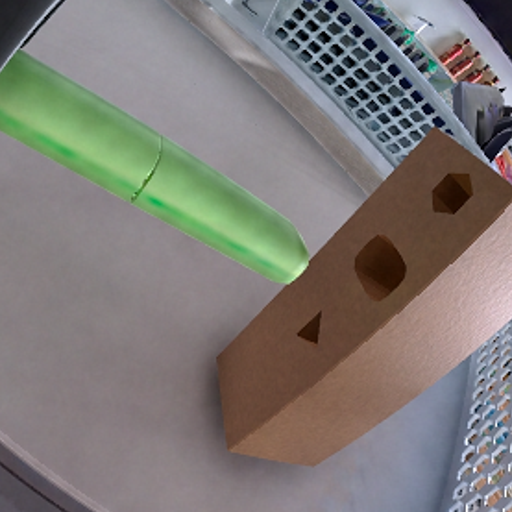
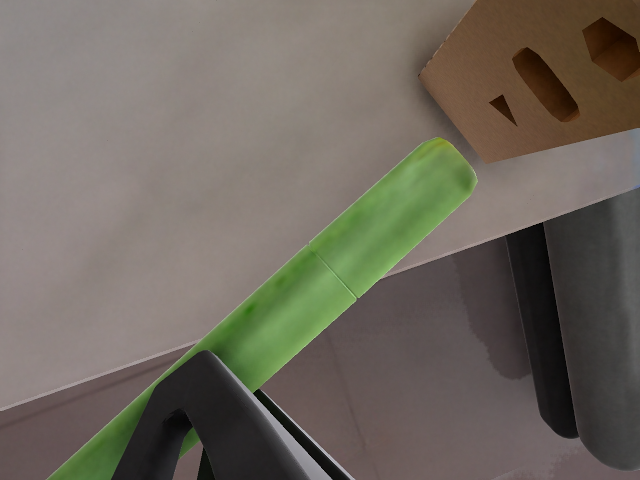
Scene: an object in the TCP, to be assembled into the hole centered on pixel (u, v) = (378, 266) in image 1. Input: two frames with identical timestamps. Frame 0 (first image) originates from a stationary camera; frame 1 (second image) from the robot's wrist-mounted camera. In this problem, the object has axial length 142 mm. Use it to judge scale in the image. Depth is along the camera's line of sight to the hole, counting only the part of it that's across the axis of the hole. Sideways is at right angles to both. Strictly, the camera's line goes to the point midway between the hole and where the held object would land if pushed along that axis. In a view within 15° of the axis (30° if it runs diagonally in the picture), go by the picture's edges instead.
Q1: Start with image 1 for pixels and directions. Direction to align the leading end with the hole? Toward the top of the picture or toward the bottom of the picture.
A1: up
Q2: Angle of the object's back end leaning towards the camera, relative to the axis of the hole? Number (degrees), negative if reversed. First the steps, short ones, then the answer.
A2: If it were straight, the object would be seen about 58° from end-on
It's seen about 55° from end-on
Its back end leans 58 - 55 = 3° nearer to the camera, so its leading end points further from the camera
=> 3
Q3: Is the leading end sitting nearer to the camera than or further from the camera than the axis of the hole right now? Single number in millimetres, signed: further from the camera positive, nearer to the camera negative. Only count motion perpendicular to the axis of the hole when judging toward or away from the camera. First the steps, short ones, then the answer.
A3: Image 1: leading end at (293, 257), hole at (378, 266)
Image 2: leading end at (458, 157), hole at (545, 86)
Let g be the gap along the axis, d the offset away from image 1's camera, and s the offset downward in image 1
s ≈ 8.5 mm
In image 1 it looks 16.2 mm out along the axis: 0.74 g + 0.67 d - 0.04 s = 16.2
In image 2 it looks 0.2 mm across the axis (down is positive): -0.96 d + 0.26 s = 0.2
Solving: g = 20.5 mm, d = 2.1 mm
=> 2.1
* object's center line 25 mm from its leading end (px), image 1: (200, 199)
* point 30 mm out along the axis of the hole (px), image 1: (285, 205)
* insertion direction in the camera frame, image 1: [0.78, 0.39, 0.48]
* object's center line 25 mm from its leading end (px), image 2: (374, 233)
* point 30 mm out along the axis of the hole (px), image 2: (429, 179)
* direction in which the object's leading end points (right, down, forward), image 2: [0.74, -0.67, 0.01]
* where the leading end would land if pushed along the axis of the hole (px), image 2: (531, 98)
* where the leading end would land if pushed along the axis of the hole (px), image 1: (355, 293)
